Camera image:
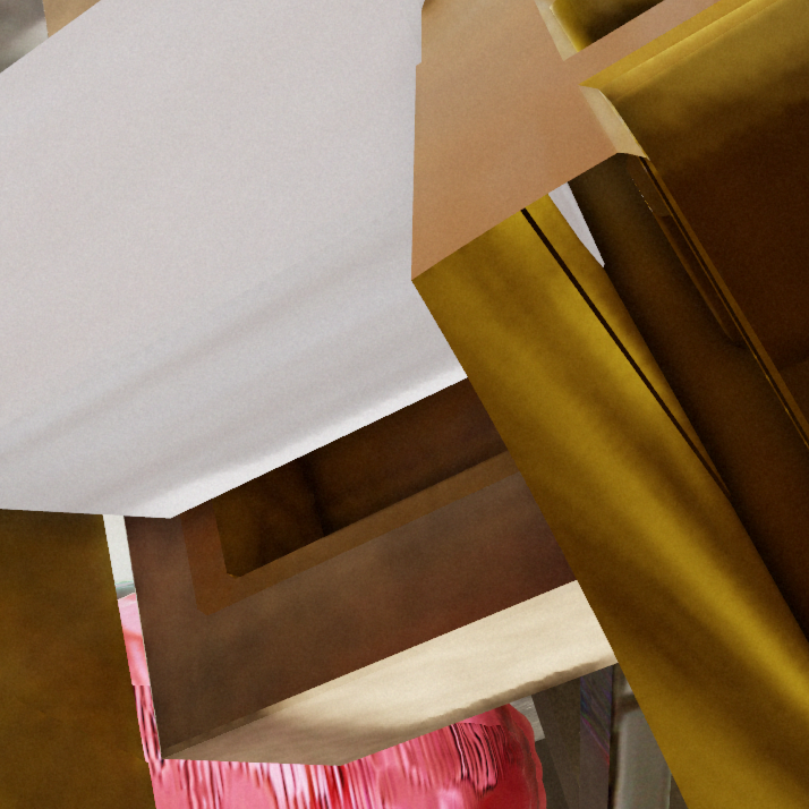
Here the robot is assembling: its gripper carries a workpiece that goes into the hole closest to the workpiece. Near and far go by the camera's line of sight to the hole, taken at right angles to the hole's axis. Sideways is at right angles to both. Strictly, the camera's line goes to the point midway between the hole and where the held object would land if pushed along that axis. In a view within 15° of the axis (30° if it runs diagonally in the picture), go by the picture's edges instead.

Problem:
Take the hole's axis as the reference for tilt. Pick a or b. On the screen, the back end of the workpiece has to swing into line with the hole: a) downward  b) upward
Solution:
b
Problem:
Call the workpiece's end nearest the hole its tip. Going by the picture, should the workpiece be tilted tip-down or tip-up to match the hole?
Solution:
tip-down
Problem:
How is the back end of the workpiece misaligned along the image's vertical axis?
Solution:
Tilted down
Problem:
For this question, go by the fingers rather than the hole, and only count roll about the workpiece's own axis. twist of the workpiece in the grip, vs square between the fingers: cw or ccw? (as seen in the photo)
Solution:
cw
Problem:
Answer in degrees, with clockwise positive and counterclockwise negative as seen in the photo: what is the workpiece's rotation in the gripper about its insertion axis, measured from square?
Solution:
+2°
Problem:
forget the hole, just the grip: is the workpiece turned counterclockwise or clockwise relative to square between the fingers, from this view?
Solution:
clockwise
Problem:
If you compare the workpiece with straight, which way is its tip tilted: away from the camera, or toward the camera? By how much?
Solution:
Away from the camera, 9 degrees
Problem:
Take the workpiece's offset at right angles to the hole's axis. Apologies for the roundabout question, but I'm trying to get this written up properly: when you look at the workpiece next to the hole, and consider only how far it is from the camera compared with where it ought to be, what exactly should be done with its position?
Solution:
Move it closer to the camera
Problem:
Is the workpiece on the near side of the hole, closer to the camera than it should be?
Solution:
No
